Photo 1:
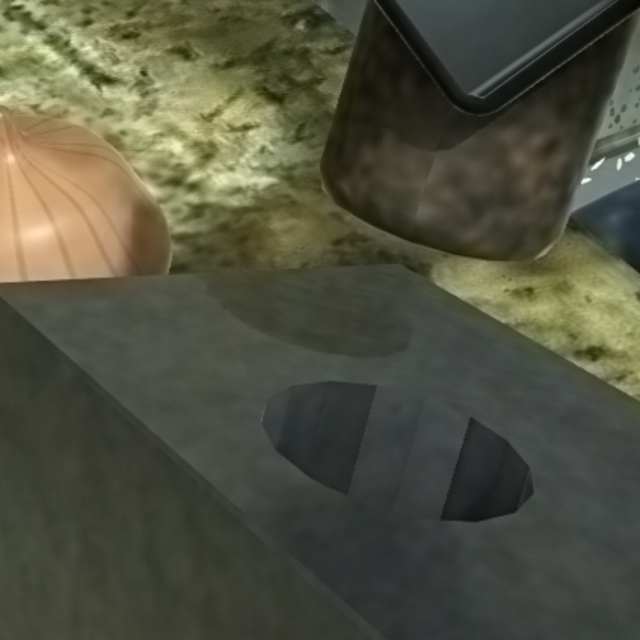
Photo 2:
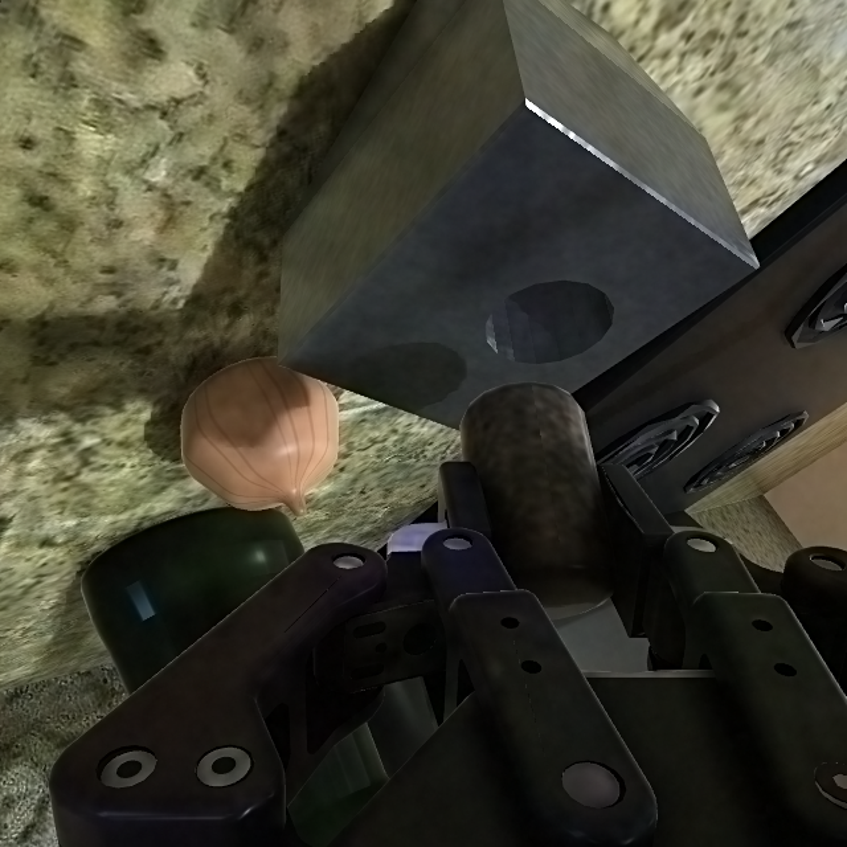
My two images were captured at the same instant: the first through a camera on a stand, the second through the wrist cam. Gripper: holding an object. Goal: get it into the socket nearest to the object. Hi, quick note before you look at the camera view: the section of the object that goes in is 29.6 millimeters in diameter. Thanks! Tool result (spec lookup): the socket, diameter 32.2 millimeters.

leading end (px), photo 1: (430, 226)
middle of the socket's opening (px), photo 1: (397, 445)
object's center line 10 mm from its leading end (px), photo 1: (455, 146)
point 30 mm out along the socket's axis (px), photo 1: (465, 202)
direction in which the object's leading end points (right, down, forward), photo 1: [-0.26, 0.93, 0.27]
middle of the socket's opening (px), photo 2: (549, 324)
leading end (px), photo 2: (519, 412)
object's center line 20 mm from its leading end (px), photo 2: (529, 484)
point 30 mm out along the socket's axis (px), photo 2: (569, 424)
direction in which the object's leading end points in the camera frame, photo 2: [-0.04, -0.82, 0.57]
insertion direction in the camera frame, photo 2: [-0.07, -0.84, 0.54]
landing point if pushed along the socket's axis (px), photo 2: (507, 336)
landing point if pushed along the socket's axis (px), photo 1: (382, 403)

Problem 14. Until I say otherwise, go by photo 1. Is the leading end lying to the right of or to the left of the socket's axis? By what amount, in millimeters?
3 mm left

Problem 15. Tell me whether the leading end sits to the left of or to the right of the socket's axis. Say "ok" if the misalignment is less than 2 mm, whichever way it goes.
left

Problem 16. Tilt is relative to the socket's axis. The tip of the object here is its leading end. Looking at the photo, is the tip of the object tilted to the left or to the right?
To the left.

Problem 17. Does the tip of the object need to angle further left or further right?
Further right

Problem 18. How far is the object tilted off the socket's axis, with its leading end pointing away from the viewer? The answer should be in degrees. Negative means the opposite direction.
-1

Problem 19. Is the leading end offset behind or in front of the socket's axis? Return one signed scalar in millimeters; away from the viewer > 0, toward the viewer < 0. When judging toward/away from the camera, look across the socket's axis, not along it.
11

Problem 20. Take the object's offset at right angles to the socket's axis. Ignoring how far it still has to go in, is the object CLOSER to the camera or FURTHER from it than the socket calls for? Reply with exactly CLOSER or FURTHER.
FURTHER
